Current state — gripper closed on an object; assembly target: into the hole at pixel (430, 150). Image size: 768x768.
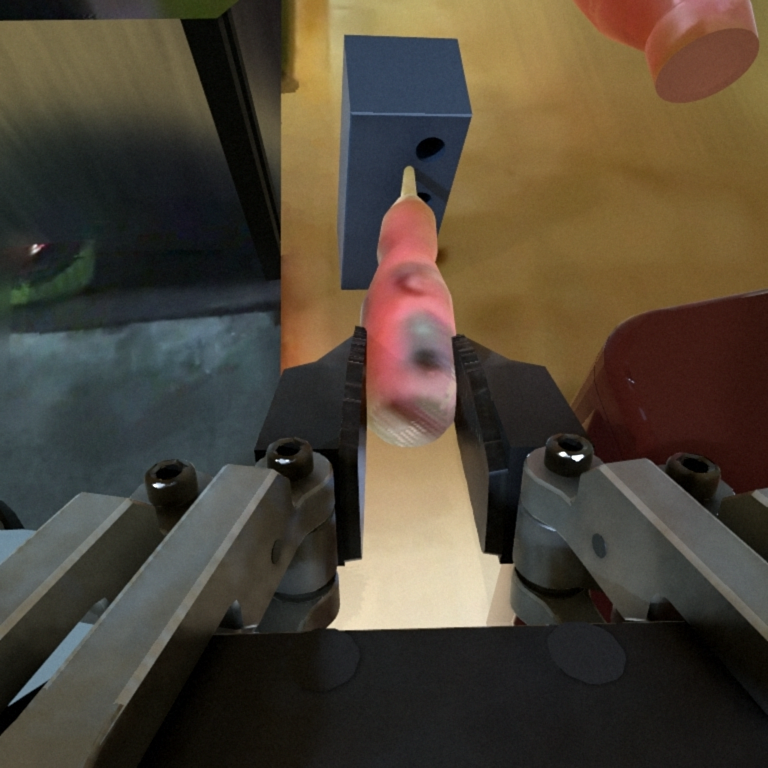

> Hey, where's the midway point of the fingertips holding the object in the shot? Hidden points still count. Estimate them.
[406, 345]
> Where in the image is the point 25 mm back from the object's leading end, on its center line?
[410, 223]
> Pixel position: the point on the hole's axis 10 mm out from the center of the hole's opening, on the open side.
[434, 176]
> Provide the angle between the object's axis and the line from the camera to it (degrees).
32
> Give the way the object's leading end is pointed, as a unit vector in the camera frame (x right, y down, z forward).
[0.01, -0.79, 0.62]
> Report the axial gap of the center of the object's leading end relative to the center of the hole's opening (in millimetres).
2
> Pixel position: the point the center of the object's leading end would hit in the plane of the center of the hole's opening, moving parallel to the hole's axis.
[408, 167]
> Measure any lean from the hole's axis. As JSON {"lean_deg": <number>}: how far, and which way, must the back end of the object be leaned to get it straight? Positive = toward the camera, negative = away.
{"lean_deg": -15}
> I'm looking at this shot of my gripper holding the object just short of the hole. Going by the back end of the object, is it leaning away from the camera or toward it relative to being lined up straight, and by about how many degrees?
Toward the camera, 15°
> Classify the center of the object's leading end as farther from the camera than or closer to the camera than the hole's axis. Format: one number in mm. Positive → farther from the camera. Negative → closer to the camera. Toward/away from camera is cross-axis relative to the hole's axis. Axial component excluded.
5
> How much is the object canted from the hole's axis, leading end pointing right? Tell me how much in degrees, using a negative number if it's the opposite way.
3
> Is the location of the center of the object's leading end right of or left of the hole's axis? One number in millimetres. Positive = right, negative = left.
-7
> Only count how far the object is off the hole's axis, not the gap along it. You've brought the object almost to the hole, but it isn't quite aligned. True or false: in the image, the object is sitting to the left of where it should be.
True
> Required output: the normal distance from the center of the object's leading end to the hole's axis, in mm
9
